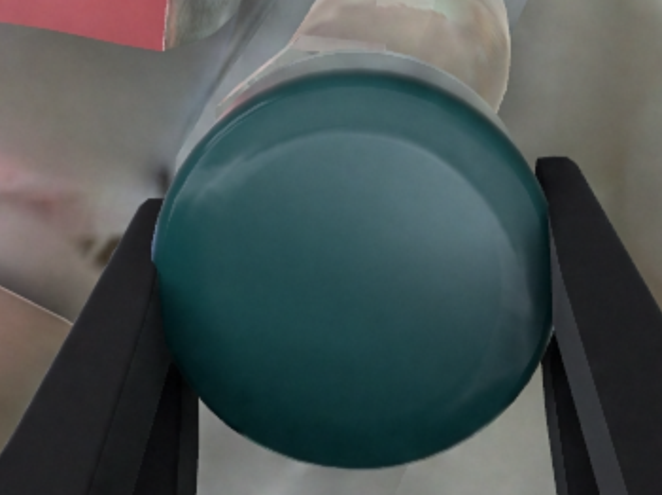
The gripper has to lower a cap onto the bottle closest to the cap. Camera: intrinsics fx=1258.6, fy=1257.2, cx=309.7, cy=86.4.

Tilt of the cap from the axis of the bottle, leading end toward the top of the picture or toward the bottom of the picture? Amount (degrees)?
0°
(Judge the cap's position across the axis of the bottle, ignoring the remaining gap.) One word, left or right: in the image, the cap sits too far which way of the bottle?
right
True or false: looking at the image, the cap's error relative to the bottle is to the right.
True
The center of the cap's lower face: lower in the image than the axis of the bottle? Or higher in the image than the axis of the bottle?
Lower
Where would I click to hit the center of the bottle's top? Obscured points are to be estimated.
(324, 167)
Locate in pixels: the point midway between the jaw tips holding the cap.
(357, 212)
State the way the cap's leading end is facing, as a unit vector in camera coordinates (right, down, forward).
[0.06, -0.13, 0.99]
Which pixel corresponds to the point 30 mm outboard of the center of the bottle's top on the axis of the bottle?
(304, 227)
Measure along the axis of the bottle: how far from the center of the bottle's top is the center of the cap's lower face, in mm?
Unclear from nearly end-on: about 11 to 27 mm. A look from the side would settle it.
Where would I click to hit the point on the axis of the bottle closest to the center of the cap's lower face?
(309, 213)
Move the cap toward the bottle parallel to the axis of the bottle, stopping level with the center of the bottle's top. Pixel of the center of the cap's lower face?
(366, 173)
